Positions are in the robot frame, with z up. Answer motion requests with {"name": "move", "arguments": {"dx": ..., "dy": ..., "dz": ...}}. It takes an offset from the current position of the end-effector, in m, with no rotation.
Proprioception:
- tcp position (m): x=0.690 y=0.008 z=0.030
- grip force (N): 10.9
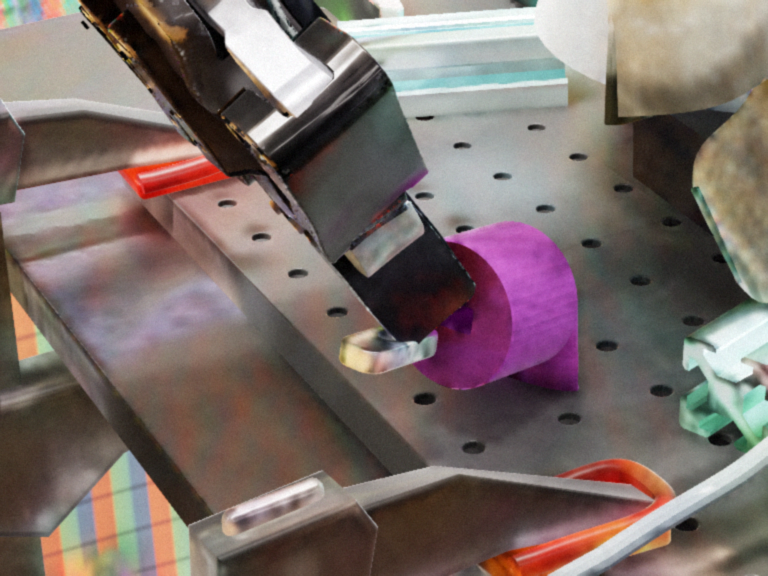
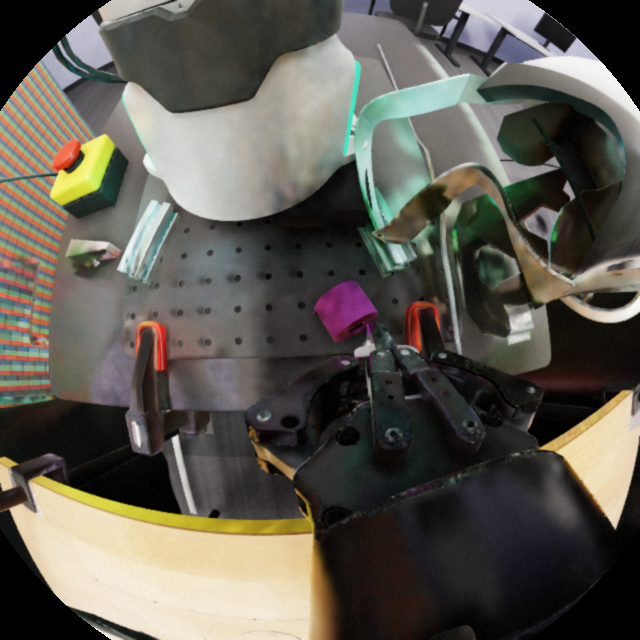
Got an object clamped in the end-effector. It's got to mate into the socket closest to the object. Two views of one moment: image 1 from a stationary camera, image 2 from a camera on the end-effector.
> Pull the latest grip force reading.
10.9 N
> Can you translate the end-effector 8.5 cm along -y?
{"name": "move", "arguments": {"dx": 0.000, "dy": -0.085, "dz": 0.000}}
